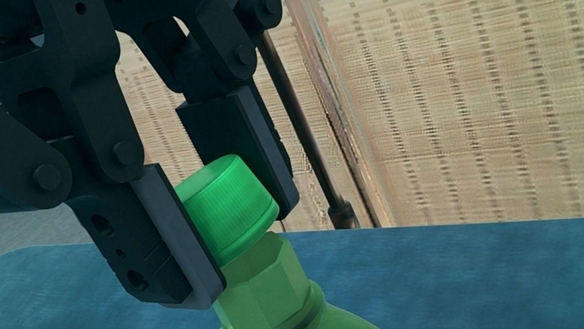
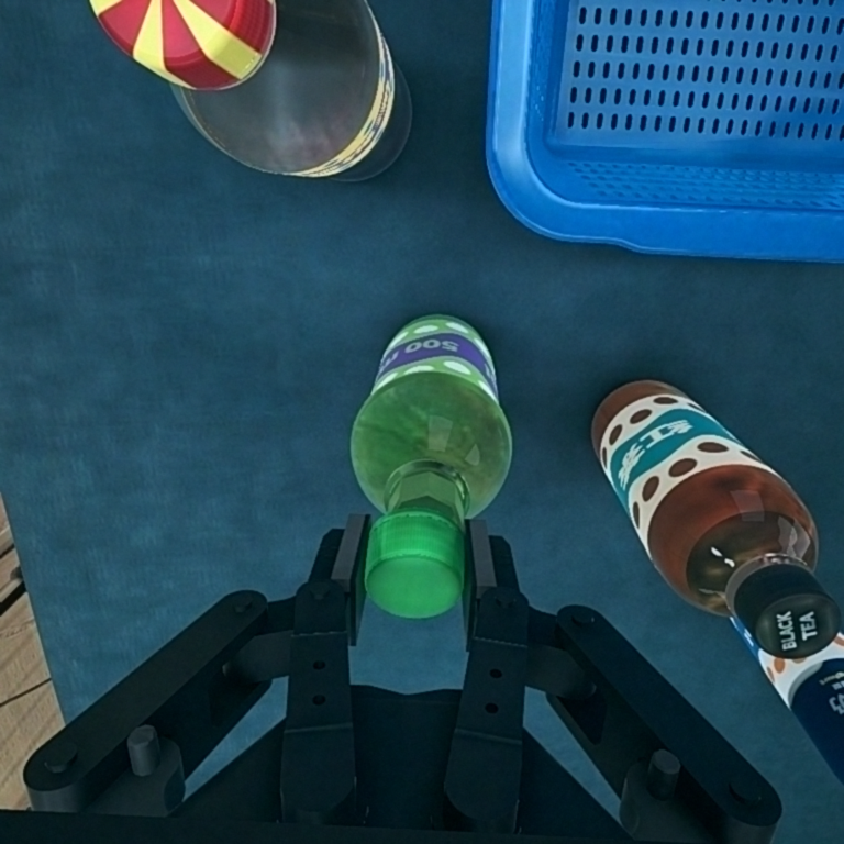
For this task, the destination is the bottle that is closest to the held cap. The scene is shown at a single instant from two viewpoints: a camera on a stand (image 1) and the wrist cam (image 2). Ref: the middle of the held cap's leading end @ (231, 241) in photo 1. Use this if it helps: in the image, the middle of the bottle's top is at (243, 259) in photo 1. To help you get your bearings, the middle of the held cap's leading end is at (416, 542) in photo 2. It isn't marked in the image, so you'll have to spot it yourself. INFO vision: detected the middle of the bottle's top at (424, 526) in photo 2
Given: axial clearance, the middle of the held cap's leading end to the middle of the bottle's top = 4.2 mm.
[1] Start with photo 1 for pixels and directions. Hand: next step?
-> Tilt the held cap's rear end 10 deg right and 10 deg closer to the camera, pivoting on its leading end. Move the held cap 4.1 mm closer to the camera. Then slide it straight on.
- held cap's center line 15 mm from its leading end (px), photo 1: (197, 196)
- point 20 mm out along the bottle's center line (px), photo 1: (211, 195)
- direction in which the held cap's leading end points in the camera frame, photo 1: [0.56, 0.80, 0.22]
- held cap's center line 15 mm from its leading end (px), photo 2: (414, 579)
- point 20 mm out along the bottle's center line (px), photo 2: (421, 561)
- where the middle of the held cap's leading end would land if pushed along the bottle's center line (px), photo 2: (417, 535)
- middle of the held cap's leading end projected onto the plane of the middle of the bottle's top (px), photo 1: (238, 254)
